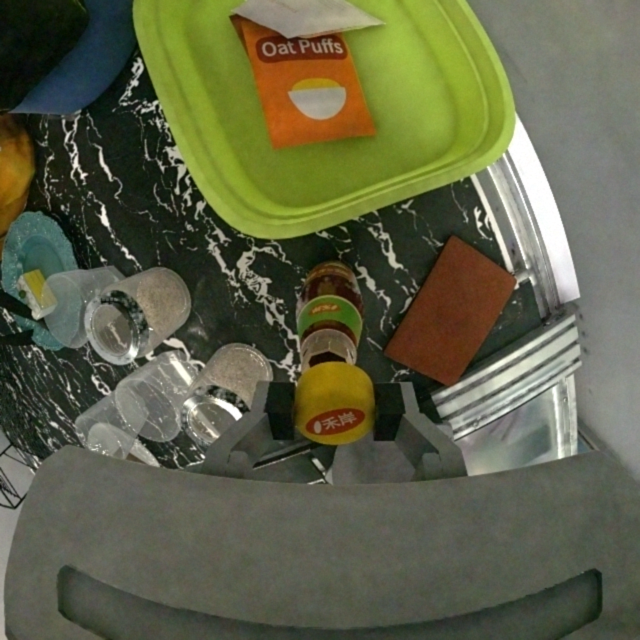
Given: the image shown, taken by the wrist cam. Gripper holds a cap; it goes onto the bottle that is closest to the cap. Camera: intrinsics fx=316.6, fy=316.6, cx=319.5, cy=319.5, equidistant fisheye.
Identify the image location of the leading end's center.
(334, 391)

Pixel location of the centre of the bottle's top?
(327, 371)

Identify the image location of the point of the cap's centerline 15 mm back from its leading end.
(334, 418)

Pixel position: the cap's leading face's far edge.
(333, 416)

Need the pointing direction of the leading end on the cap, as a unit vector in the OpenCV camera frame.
[0.03, -0.50, 0.86]

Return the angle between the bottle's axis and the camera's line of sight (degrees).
28.9 deg

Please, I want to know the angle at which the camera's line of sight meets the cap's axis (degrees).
43.2 deg

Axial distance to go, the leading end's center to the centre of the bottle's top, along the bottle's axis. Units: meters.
0.0254 m

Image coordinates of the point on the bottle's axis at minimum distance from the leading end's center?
(325, 401)

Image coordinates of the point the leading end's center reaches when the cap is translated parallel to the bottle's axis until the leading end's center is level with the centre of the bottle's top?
(334, 362)

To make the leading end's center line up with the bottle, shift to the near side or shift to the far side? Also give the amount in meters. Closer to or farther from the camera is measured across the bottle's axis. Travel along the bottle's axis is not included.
Far side, 0.0052 m

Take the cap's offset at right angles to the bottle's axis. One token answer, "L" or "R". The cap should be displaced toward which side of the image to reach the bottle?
L

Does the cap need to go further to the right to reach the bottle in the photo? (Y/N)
N

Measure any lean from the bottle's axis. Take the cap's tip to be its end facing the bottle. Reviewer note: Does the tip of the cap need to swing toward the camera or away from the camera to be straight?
The tip needs to swing 10.8° away from the camera.

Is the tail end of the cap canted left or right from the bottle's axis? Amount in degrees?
Right, 0.9 deg
